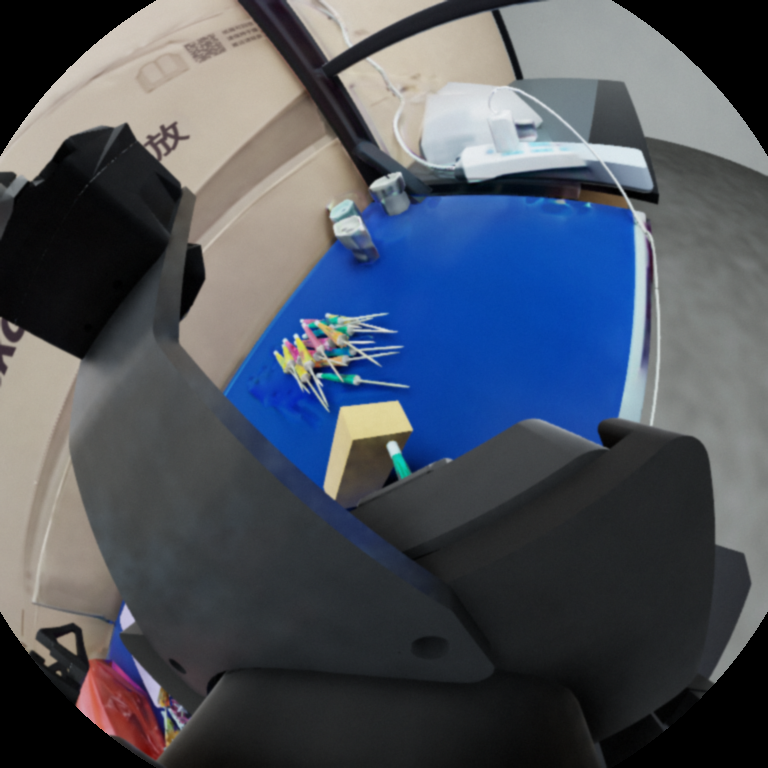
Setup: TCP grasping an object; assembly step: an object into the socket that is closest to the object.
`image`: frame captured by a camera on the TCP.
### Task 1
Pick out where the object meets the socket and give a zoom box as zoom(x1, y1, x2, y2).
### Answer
zoom(340, 410, 440, 510)
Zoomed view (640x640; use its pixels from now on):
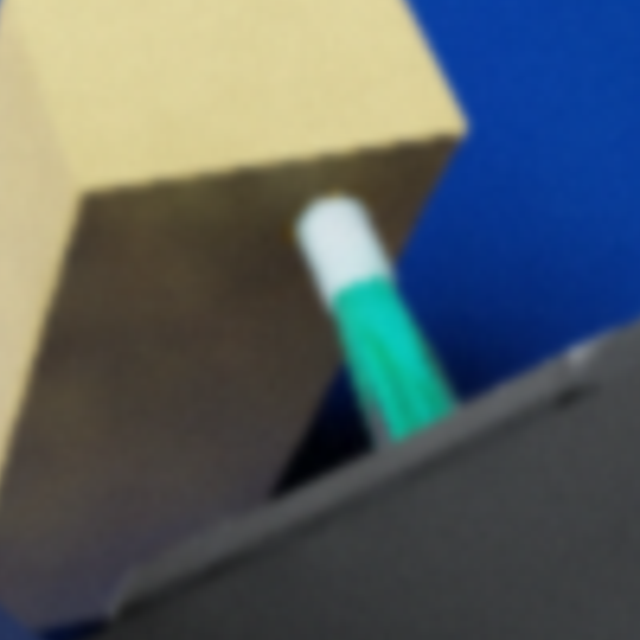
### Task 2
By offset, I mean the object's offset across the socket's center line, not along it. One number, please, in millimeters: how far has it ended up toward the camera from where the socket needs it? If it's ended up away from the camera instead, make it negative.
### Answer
+4.9 mm
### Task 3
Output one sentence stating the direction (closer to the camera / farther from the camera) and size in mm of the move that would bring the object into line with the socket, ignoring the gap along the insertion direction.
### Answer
Move it 4.9 mm farther from the camera.
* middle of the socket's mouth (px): (326, 219)
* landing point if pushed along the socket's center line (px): (316, 191)
